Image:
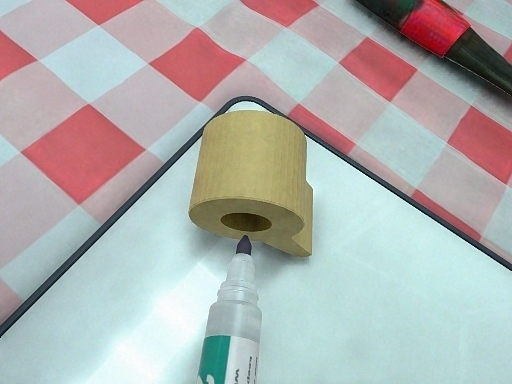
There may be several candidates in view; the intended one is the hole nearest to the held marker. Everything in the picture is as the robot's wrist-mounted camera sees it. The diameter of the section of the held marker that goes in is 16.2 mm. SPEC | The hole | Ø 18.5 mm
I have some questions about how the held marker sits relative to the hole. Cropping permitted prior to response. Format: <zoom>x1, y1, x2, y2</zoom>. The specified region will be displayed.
<zoom>140, 154, 370, 384</zoom>
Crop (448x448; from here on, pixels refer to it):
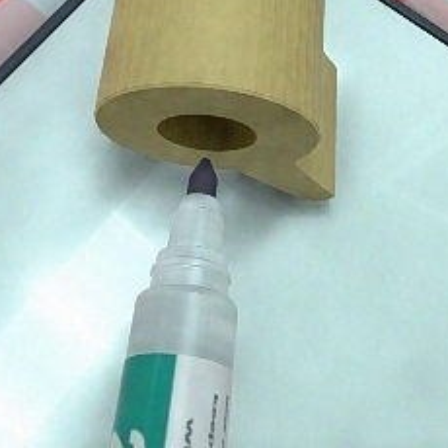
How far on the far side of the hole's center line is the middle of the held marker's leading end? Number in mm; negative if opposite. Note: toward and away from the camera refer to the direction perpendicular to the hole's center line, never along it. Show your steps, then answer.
Leading end at (206, 159), hole at (206, 133)
Gap along the axis ≈ 4.8 mm
Pushed straight in, it lands at (208, 134)
Its miss has a component of 0.2 px to the far side
Scale that way ≈ 1.93 px/mm
Offset = 0.2 / 1.93 = 0.1 mm
Final answer: 0.1
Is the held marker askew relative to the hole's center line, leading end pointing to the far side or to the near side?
far side
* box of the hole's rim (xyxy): [156, 114, 256, 151]
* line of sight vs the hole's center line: 69°
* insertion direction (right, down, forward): [0.09, -0.90, 0.44]
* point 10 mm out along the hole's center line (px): (201, 186)
